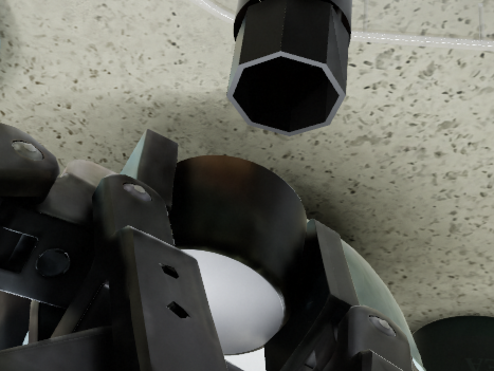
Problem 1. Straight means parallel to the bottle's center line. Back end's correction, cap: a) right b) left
a
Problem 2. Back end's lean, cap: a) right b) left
b
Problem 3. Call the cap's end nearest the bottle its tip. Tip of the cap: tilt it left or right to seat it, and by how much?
Left by 5°
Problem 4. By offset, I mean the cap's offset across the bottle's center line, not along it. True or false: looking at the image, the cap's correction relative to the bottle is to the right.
True
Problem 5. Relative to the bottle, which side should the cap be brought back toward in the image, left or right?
Right
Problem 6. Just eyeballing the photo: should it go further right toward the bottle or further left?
It should go further right.
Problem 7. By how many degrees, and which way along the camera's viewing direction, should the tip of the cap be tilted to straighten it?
7° toward the camera
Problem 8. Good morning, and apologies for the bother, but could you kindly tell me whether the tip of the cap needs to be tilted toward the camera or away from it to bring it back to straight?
Toward
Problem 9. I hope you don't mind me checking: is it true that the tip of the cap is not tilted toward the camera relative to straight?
Yes
